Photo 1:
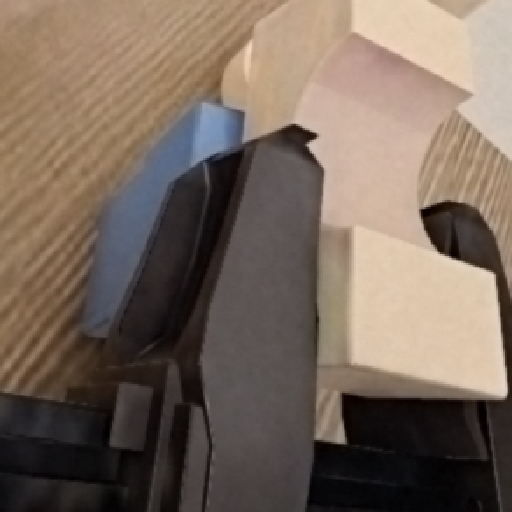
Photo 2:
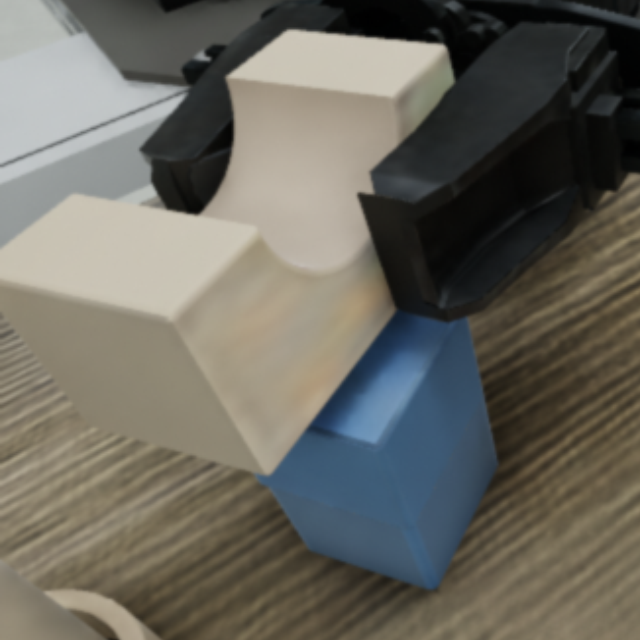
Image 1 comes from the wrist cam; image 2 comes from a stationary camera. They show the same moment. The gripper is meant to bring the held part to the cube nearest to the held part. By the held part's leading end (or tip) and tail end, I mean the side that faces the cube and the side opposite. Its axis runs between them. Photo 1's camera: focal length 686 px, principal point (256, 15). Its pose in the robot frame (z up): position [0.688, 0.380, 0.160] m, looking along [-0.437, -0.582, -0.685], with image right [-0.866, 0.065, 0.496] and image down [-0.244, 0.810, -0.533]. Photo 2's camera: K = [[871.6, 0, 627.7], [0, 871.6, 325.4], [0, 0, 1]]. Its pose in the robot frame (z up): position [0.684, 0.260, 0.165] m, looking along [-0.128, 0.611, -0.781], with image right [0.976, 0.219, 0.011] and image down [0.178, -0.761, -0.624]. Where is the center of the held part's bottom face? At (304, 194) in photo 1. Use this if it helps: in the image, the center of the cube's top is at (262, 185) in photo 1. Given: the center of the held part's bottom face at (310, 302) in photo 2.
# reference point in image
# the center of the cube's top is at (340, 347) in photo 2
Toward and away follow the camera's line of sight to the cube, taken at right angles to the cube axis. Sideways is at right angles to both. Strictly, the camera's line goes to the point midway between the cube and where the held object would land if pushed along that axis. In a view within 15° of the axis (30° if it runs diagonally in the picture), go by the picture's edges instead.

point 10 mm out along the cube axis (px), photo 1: (291, 164)
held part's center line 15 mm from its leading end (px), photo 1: (362, 173)
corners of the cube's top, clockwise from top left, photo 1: (195, 93), (326, 133), (334, 282), (182, 251)
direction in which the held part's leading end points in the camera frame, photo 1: [-0.60, 0.41, 0.69]
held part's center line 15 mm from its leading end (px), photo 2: (275, 224)
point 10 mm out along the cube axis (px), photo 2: (323, 306)
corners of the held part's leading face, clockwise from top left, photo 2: (338, 178), (482, 200), (268, 480), (91, 430)
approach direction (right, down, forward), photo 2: [-0.01, 0.62, 0.78]
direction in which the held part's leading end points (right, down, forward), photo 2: [0.08, 0.72, 0.69]
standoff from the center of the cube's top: 6.0 mm
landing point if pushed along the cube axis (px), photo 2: (320, 326)
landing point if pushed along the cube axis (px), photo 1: (286, 206)
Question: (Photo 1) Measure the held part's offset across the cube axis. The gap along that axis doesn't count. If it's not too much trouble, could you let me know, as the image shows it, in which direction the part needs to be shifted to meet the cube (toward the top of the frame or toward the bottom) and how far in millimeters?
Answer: Toward the top of the frame, 5.5 mm
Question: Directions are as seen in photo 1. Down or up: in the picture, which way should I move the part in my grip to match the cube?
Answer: up
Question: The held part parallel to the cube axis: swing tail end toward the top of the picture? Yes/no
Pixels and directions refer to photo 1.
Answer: yes
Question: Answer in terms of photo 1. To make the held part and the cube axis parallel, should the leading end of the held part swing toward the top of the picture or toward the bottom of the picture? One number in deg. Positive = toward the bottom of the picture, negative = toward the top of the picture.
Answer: 8.7
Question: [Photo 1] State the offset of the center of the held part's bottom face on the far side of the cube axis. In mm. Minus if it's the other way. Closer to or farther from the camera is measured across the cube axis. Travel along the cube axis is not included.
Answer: 2.1
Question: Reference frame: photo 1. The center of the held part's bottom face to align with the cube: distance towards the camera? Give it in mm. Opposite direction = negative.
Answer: 2.1
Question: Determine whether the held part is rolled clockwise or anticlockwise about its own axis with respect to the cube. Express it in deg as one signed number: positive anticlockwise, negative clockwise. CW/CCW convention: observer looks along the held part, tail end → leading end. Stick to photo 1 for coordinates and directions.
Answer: -1.2
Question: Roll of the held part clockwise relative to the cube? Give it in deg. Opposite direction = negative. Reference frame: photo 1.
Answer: 1.2
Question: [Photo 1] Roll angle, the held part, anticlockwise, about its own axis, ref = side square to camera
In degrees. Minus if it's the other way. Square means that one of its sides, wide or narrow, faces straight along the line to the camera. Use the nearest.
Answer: -30.2
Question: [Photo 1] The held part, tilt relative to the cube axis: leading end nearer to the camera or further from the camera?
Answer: nearer
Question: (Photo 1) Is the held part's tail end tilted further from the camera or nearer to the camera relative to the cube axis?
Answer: further
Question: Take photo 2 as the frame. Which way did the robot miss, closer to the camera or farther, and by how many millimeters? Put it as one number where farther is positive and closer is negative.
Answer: +5.7 mm
